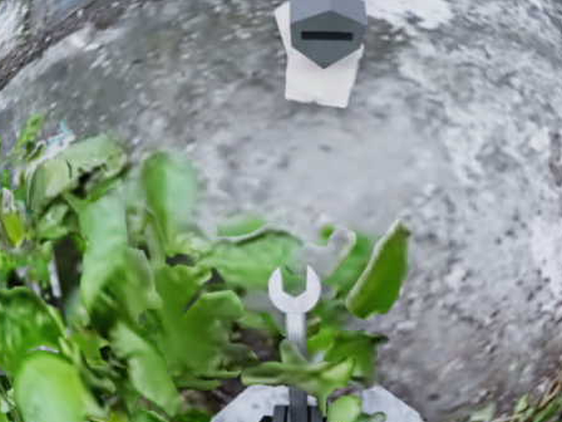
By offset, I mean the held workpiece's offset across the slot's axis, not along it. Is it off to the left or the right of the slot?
left
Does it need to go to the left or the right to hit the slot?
right
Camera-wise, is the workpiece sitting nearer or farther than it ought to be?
nearer
